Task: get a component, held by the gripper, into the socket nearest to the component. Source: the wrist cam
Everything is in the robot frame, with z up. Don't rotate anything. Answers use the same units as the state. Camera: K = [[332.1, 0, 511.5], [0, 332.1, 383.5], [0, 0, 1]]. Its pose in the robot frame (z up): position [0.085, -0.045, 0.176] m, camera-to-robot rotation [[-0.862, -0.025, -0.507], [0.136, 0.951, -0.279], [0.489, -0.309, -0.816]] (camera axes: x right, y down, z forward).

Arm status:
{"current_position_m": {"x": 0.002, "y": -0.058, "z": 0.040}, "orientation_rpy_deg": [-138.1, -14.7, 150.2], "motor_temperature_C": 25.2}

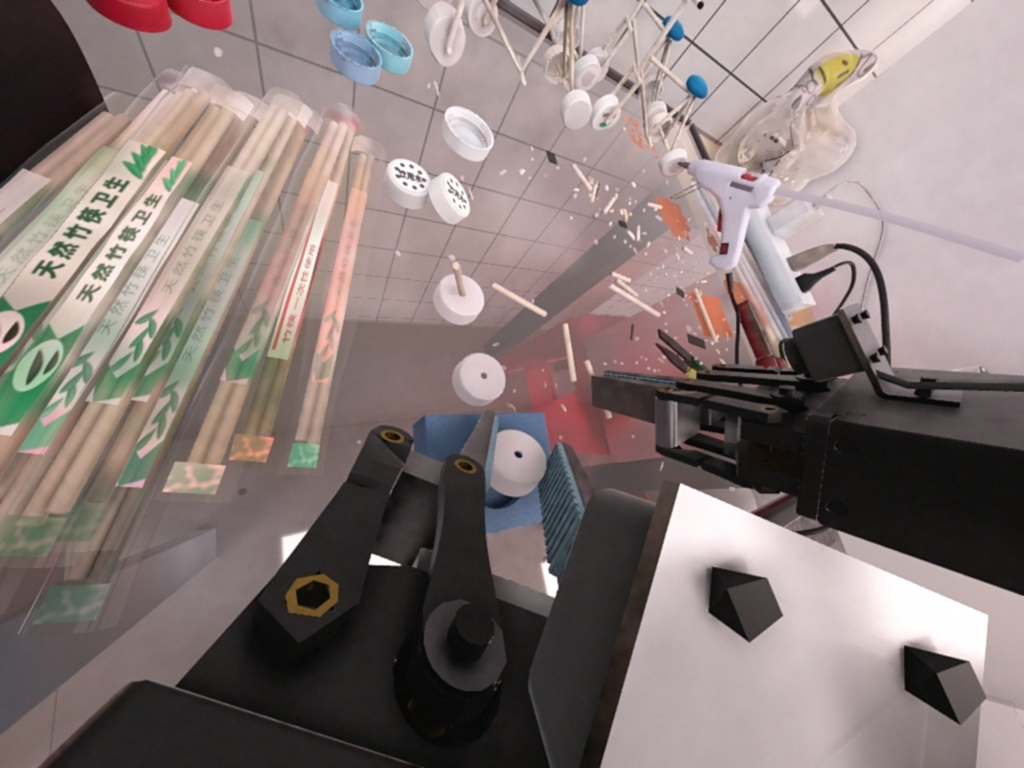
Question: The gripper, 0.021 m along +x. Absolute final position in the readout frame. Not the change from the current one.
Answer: {"x": 0.023, "y": -0.058, "z": 0.040}

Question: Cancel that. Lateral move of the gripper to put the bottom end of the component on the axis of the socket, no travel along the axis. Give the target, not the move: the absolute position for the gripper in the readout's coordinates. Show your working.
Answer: Now at {"x": 0.002, "y": -0.058, "z": 0.040}
Move by {"x": 0.003, "y": 0.001, "z": 0.000}
x: 0.002 + 0.003 = 0.005
y: -0.058 + 0.001 = -0.057
z: 0.040 + 0.000 = 0.040
Final answer: {"x": 0.005, "y": -0.057, "z": 0.040}
